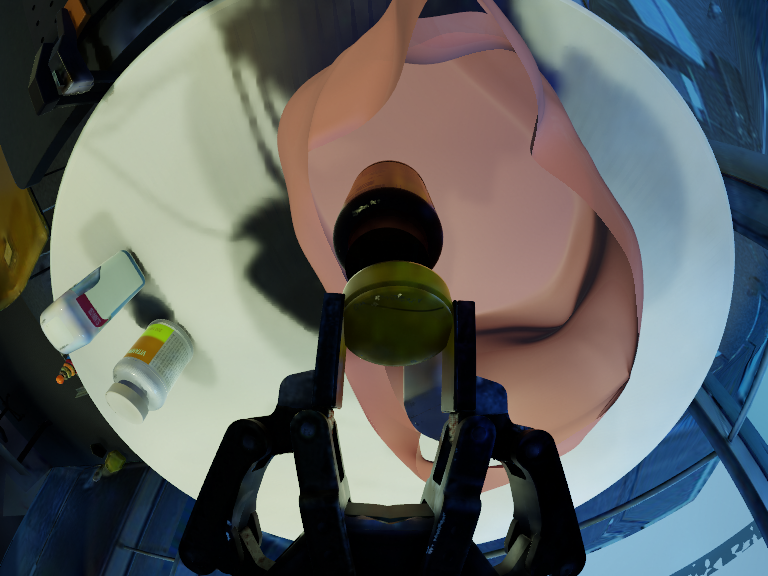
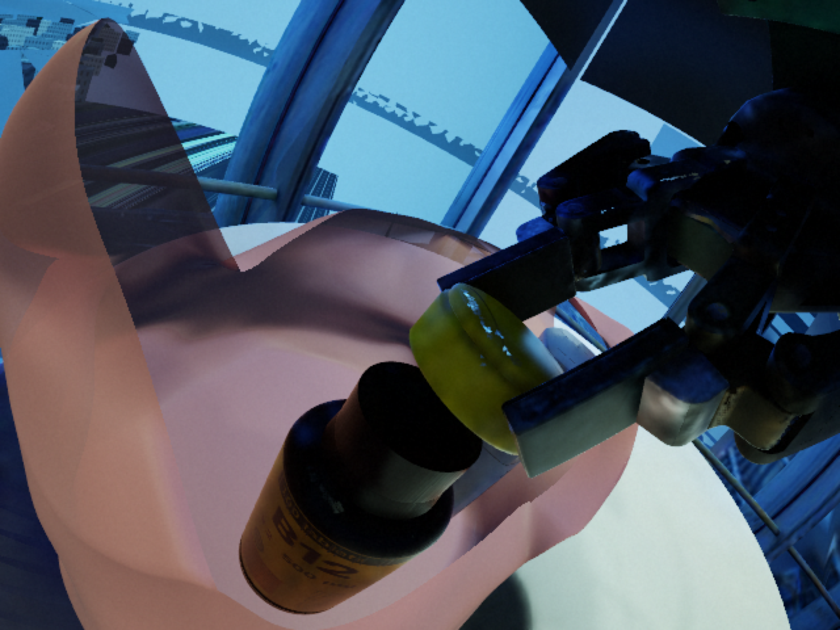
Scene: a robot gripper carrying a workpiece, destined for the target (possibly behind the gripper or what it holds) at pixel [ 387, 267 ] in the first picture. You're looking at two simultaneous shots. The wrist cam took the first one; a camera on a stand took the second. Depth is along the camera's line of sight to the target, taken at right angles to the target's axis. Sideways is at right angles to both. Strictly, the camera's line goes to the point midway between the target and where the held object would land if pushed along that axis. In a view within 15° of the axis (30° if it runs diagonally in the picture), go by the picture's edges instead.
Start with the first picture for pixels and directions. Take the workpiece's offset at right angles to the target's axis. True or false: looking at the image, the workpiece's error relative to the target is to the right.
True
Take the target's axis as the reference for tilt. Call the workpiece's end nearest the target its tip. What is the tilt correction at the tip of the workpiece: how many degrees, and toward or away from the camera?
12° away from the camera
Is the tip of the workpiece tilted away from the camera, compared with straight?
No
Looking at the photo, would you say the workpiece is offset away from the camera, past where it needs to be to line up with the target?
Yes
